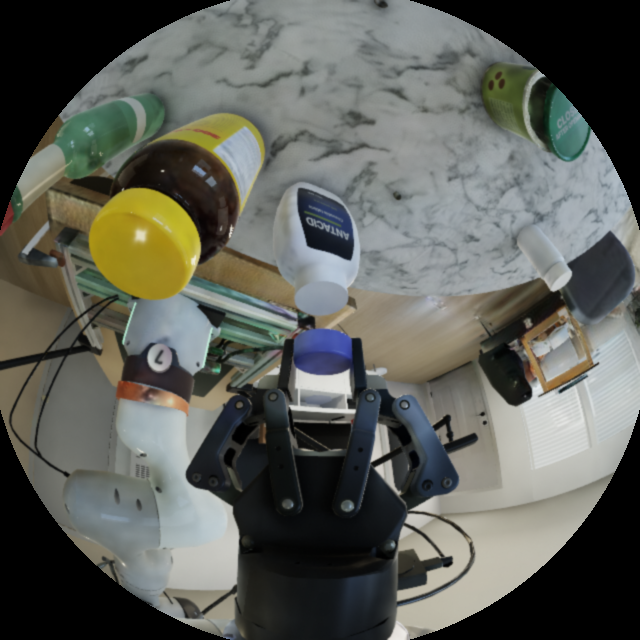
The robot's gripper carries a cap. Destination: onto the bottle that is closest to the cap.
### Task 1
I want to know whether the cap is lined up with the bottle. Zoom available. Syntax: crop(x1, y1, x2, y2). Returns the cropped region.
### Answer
crop(260, 250, 400, 390)
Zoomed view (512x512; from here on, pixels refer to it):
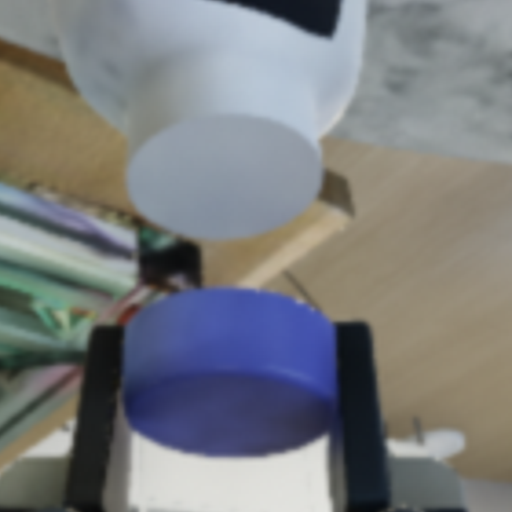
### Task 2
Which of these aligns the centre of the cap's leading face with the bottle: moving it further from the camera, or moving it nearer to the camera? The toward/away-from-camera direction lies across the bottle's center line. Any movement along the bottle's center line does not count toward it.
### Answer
Nearer
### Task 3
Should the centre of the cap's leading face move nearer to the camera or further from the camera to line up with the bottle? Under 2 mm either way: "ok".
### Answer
Nearer
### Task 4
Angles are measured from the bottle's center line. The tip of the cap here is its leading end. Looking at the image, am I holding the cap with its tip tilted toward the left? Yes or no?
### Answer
No
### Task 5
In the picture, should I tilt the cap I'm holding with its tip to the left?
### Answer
Yes
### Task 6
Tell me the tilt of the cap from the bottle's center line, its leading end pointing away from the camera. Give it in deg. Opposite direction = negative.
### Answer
2
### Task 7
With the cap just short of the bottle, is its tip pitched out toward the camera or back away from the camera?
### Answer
Back away from the camera
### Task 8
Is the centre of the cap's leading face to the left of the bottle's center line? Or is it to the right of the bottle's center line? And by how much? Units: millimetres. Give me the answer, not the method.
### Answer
Left, 1.3 mm
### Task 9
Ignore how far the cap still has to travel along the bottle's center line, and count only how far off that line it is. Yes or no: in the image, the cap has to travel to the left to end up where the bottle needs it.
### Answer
No
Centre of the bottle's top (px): (225, 183)
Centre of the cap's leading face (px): (231, 344)
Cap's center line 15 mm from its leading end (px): (230, 420)
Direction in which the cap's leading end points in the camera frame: [0.02, -0.82, 0.57]
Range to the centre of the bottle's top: 14.8 cm
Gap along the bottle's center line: 21.9 mm
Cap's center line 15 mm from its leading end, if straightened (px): (237, 420)
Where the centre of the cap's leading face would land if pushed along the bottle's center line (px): (223, 245)
